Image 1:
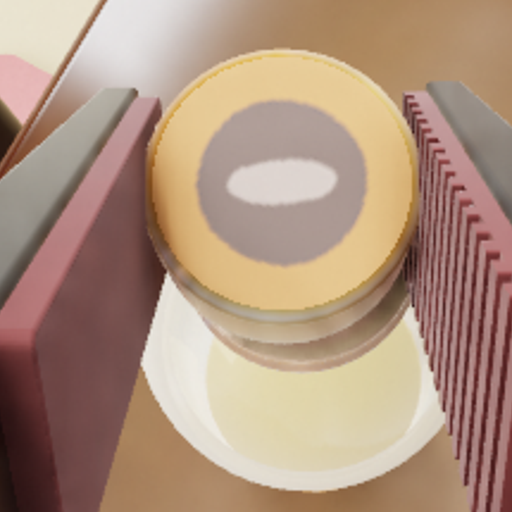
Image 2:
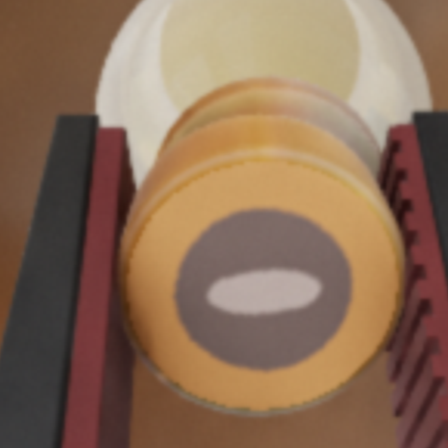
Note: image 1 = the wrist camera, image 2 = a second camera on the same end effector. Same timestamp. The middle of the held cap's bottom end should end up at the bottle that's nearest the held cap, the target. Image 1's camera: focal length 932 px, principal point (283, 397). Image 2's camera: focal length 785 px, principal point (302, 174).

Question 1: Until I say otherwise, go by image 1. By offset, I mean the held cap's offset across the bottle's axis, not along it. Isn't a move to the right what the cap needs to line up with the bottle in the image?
Yes
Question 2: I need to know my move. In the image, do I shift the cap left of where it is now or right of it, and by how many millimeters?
Right of it, 1.9 mm
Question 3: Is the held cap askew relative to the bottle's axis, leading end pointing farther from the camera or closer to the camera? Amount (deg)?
farther, 1°
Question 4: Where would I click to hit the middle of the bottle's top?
(300, 243)
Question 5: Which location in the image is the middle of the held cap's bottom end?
(283, 216)
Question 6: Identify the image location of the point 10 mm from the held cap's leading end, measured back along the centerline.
(282, 192)
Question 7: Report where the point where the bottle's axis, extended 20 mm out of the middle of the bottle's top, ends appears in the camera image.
(296, 198)
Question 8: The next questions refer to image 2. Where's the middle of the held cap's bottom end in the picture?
(259, 242)
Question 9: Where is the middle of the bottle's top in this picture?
(271, 207)
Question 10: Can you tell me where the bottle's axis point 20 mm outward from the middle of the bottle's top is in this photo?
(276, 265)
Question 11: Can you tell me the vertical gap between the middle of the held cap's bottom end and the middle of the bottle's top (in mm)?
12.9 mm
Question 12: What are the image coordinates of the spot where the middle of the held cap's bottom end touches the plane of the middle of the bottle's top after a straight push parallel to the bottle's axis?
(258, 208)
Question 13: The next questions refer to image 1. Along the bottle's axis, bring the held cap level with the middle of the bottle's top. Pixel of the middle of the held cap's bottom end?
(287, 244)
